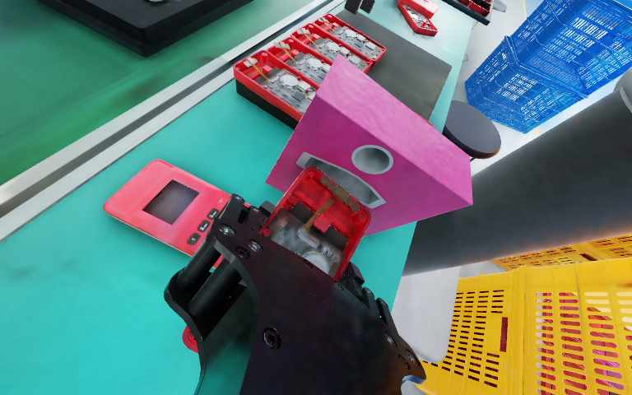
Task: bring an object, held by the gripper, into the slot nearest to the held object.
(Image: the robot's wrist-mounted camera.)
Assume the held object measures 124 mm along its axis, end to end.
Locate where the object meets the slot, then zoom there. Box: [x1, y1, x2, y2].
[240, 100, 430, 290]
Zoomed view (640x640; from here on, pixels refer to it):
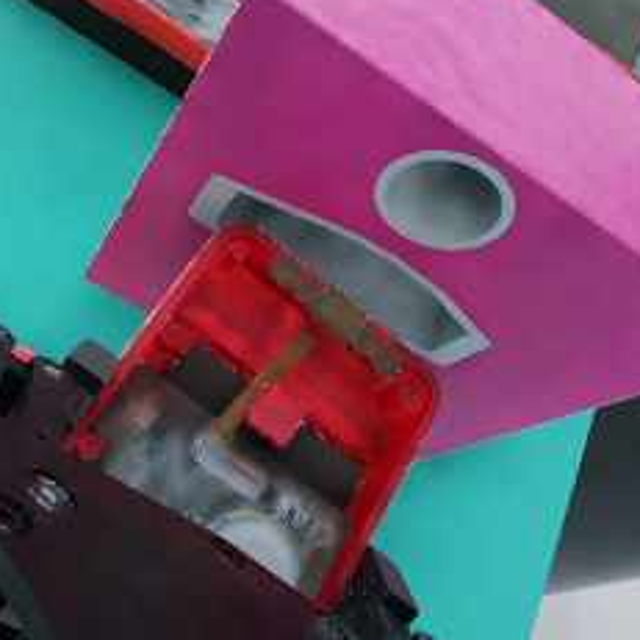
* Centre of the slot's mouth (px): (349, 273)
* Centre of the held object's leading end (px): (338, 304)
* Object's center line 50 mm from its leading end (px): (215, 499)
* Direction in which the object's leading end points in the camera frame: [0.52, -0.77, 0.37]
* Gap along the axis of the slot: 8.8 mm
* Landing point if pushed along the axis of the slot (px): (348, 273)
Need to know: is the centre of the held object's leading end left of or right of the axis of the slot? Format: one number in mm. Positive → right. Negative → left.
-0.2
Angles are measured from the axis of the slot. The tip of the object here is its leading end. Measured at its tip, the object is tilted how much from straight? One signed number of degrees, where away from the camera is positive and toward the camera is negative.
-5.9°
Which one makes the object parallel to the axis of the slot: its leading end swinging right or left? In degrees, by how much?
Left, 12.8°
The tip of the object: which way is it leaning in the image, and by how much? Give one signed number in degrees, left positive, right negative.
-12.8°
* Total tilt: 14.1°
